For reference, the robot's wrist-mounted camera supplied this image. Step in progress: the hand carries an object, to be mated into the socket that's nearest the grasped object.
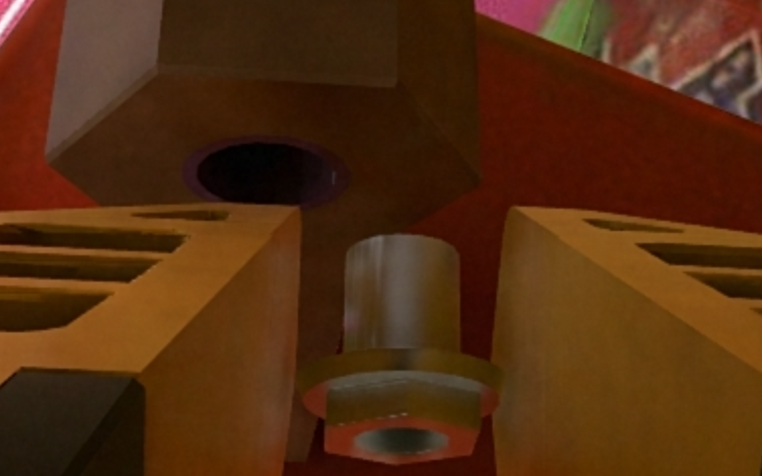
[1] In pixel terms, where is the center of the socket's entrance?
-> [266, 176]

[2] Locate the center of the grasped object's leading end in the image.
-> [402, 256]

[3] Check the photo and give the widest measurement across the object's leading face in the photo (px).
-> 112

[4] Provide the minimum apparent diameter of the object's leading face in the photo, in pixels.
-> 42

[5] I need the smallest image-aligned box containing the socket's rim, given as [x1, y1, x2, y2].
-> [196, 142, 335, 207]

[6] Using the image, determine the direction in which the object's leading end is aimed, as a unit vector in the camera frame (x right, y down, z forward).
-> [0.00, -0.84, 0.55]

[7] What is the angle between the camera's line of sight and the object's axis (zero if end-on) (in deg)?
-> 68

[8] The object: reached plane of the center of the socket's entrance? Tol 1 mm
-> no

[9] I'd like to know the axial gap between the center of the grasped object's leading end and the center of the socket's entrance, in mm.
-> 6.1

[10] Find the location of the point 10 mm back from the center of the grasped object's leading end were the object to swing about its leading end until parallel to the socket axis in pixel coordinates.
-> [402, 395]

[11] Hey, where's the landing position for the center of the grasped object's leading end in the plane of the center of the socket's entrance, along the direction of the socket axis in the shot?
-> [402, 177]
